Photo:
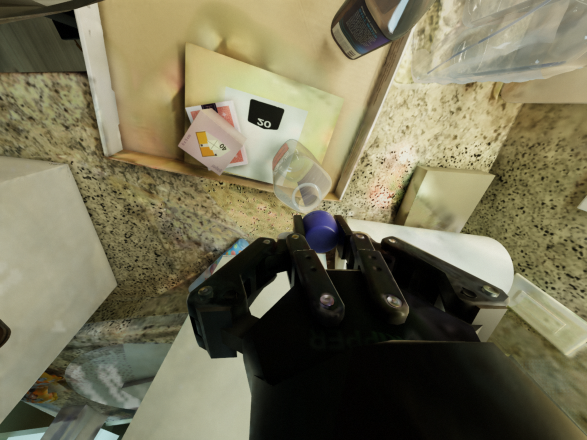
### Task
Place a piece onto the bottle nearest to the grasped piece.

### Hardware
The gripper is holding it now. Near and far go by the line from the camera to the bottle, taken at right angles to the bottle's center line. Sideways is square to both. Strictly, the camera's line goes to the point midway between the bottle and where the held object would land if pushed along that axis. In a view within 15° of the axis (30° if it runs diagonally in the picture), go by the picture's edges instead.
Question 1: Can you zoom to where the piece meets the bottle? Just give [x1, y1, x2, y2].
[270, 170, 370, 270]
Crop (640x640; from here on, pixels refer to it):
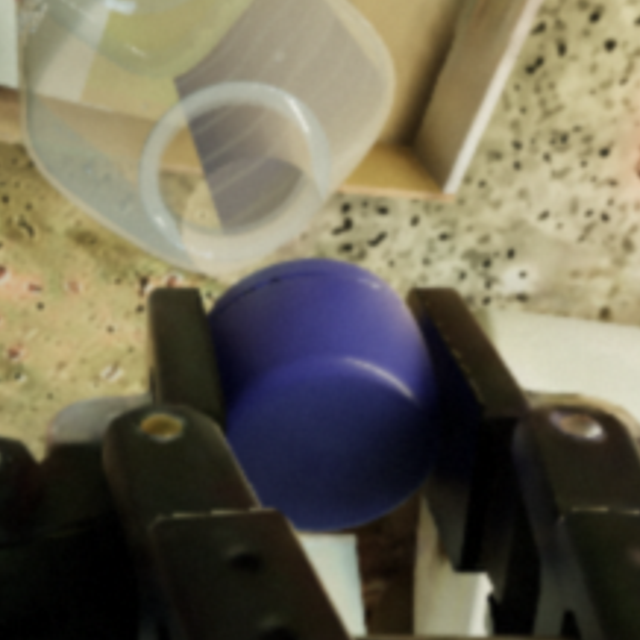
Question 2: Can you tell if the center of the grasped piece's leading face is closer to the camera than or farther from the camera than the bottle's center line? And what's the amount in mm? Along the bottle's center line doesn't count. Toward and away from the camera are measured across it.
0 mm
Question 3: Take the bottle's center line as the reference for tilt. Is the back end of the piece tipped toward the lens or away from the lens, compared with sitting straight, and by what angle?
Away from the lens, 3°
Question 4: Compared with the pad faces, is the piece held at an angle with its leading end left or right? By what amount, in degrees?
0°
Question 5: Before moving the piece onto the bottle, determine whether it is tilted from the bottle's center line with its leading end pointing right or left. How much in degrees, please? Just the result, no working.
6° right
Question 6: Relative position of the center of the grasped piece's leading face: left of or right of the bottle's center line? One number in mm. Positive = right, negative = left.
1
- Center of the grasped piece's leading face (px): (303, 344)
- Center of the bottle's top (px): (253, 223)
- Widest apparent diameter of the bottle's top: 146 px
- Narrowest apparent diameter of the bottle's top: 127 px
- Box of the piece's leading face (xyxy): [195, 253, 412, 425]
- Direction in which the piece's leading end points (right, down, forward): [-0.02, -0.60, 0.80]
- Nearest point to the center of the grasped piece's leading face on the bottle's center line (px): (300, 347)
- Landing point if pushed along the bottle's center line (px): (256, 221)
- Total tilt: 7°
